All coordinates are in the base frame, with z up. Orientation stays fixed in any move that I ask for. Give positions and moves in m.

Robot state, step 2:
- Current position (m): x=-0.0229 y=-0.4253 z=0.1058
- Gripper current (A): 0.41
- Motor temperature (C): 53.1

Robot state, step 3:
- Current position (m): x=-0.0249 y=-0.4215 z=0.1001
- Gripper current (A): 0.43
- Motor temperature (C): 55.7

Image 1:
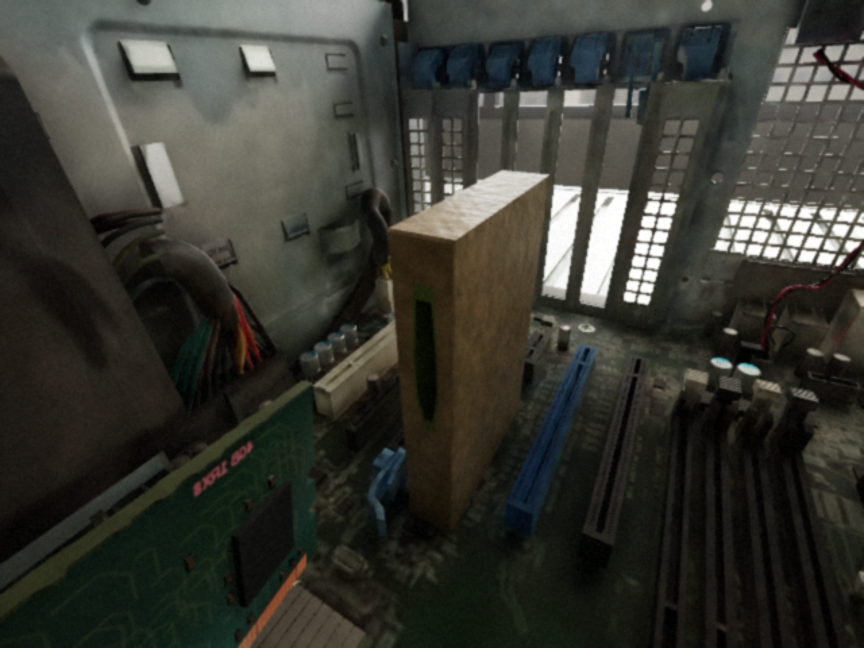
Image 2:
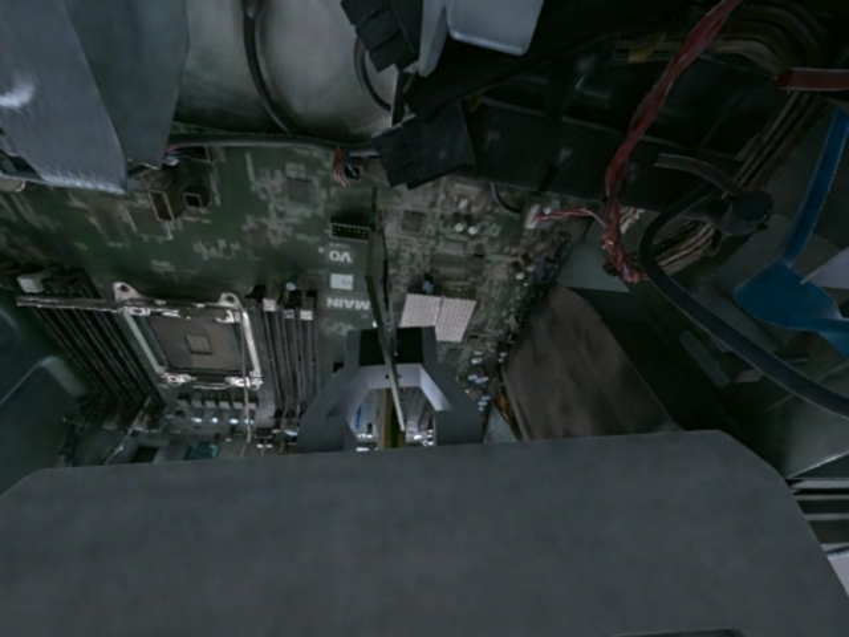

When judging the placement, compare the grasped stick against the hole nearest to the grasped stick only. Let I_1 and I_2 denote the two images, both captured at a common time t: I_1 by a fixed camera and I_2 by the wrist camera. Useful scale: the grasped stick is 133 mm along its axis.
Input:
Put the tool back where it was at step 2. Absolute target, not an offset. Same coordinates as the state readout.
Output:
x=-0.0229 y=-0.4253 z=0.1058
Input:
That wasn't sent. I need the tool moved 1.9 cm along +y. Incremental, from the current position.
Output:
x=0.0000 y=0.0190 z=0.0000
